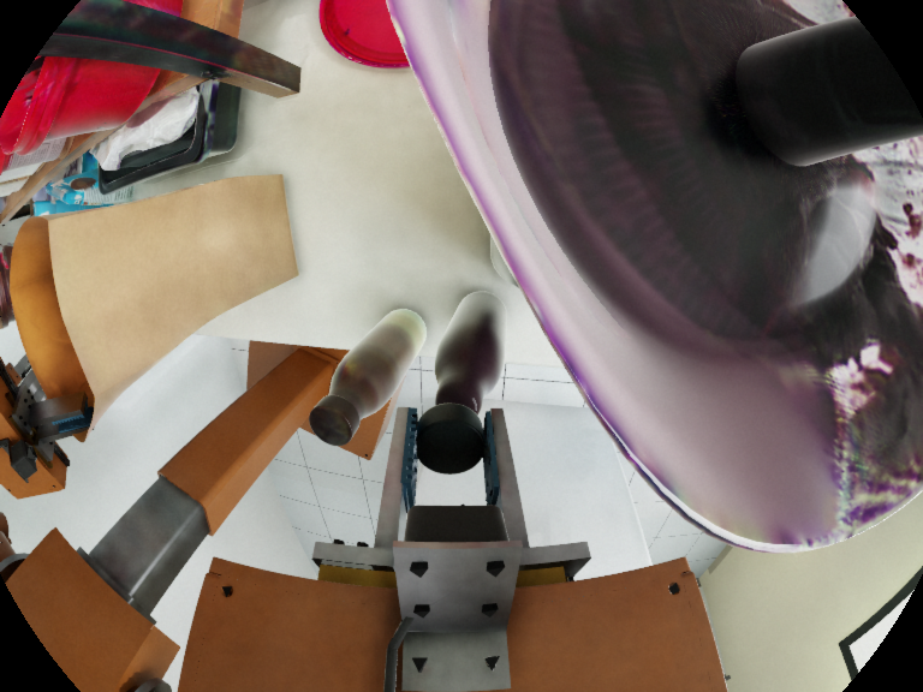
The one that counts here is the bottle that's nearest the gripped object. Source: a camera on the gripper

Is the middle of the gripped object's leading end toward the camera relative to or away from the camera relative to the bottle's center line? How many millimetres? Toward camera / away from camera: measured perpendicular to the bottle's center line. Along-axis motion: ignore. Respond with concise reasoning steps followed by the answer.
Leading end at [449, 430], bottle at [456, 409]
Gap along the axis ≈ 27.9 mm
Pushed straight on, it lands at [458, 400]
Its miss has a component of 9.8 px toward the camera
Scale that way ≈ 1.51 px/mm
Offset = 9.8 / 1.51 = 6.5 mm
Answer: 6.5 mm toward

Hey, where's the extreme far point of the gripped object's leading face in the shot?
[443, 454]

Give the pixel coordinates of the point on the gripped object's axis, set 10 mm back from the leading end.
[449, 443]

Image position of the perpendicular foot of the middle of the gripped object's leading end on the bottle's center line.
[448, 440]

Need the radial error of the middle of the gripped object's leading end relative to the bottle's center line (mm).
6.5
